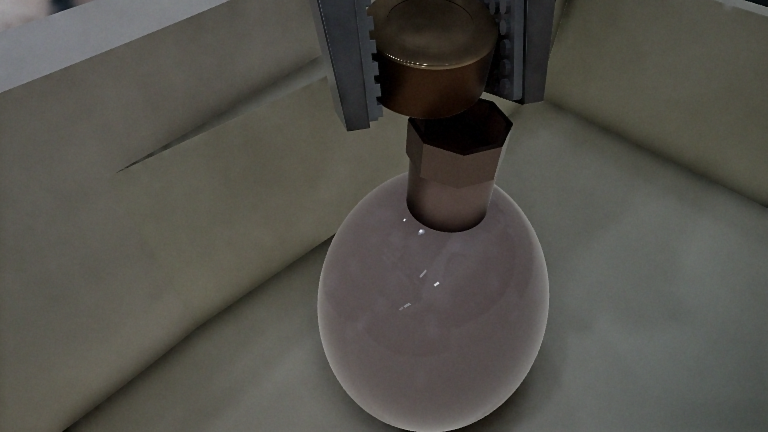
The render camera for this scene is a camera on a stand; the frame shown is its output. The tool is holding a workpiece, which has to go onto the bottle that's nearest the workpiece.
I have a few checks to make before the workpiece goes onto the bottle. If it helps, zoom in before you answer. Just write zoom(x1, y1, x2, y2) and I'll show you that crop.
zoom(340, 0, 610, 270)
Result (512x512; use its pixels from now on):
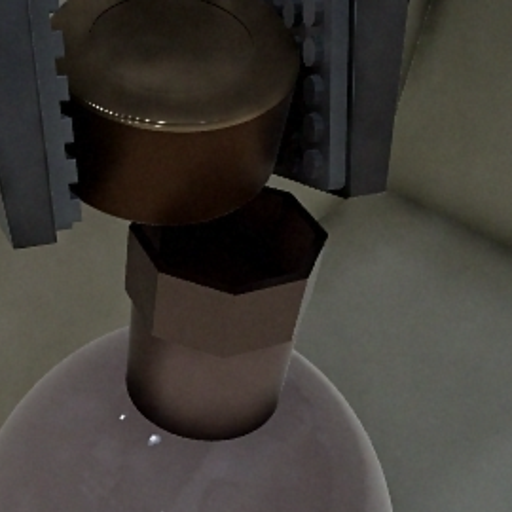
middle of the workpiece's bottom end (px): [158, 146]
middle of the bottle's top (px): [228, 230]
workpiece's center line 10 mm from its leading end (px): [166, 76]
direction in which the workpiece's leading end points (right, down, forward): [-0.02, 0.55, 0.83]
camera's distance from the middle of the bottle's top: 10.6 cm
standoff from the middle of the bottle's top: 4.1 mm
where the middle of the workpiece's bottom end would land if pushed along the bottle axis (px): [156, 174]
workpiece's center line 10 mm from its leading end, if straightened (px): [165, 69]
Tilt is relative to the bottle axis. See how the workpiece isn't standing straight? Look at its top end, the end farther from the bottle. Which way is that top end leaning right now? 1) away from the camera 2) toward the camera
2
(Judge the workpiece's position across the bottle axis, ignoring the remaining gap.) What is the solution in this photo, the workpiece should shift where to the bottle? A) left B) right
B
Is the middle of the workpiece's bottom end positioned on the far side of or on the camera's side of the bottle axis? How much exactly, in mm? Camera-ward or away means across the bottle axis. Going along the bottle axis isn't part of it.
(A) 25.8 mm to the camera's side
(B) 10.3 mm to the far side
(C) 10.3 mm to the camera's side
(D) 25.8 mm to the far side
B
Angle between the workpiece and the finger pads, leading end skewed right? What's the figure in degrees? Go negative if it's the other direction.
0
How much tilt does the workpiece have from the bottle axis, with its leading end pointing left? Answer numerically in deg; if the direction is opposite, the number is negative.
+2
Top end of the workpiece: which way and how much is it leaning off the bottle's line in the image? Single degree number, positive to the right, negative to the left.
2°
